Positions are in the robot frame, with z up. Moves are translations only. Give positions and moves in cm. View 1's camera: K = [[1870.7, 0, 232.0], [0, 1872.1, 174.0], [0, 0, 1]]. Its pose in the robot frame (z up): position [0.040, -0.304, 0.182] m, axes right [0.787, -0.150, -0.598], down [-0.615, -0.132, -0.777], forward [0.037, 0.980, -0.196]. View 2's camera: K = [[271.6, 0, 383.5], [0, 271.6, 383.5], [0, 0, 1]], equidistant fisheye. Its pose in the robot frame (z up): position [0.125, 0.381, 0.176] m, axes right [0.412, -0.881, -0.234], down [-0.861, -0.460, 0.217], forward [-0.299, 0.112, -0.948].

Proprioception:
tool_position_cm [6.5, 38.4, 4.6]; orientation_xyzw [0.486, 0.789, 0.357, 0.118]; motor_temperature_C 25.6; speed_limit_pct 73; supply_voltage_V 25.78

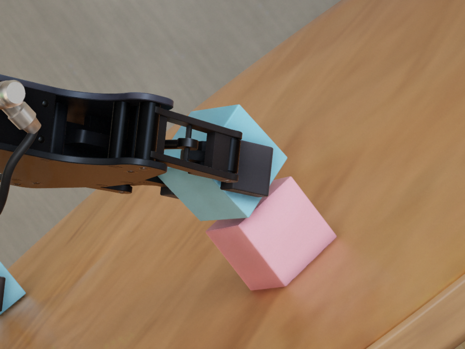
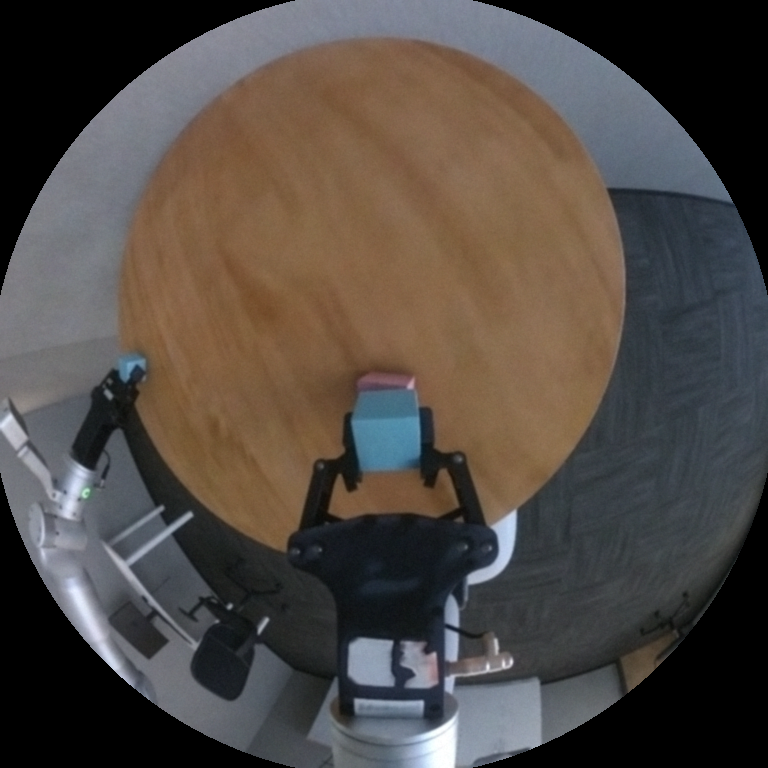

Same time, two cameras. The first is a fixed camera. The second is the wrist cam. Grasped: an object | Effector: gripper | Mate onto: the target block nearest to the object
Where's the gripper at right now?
[6.5, 38.4, 4.6]
